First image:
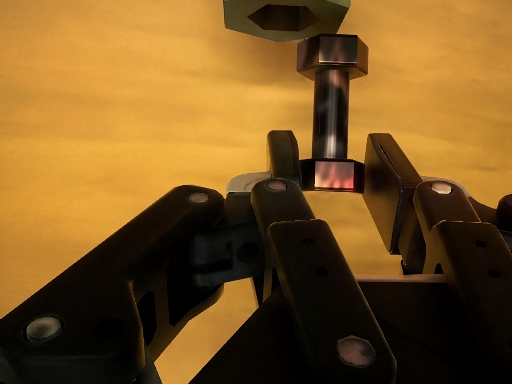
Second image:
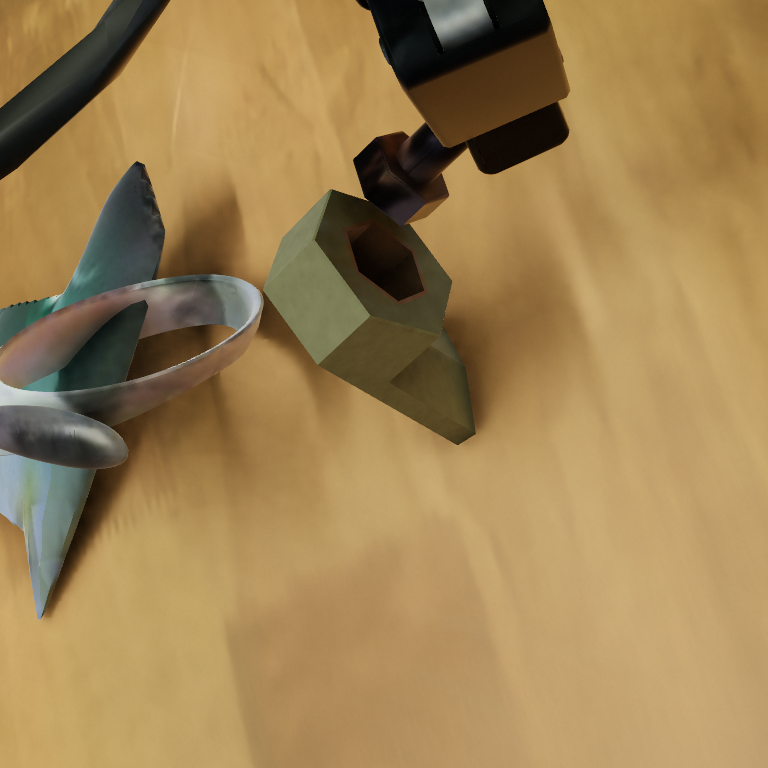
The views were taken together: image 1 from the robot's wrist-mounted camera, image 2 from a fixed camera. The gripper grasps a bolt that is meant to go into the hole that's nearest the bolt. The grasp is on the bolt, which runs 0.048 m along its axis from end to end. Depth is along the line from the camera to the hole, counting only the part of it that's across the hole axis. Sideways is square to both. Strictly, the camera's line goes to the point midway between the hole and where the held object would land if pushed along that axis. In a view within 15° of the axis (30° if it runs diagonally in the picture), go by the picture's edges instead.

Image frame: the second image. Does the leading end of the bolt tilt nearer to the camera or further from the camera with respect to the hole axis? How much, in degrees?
Nearer, 1°

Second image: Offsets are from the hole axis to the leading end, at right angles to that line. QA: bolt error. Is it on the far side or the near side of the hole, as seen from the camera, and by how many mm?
Far side, 11.0 mm

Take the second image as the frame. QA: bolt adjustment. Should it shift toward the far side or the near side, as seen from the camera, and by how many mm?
Near side, 11.0 mm
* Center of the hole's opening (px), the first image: [283, 18]
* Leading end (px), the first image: [333, 41]
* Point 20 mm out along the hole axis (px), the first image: [281, 80]
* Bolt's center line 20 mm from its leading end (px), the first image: [331, 104]
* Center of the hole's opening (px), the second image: [385, 261]
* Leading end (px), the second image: [386, 192]
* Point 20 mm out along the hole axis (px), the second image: [439, 210]
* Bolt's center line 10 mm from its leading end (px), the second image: [413, 166]
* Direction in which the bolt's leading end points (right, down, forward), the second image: [-0.63, 0.54, 0.55]
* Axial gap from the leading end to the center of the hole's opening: 6.7 mm
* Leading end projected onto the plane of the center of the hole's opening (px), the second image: [369, 209]
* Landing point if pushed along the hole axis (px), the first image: [333, 21]
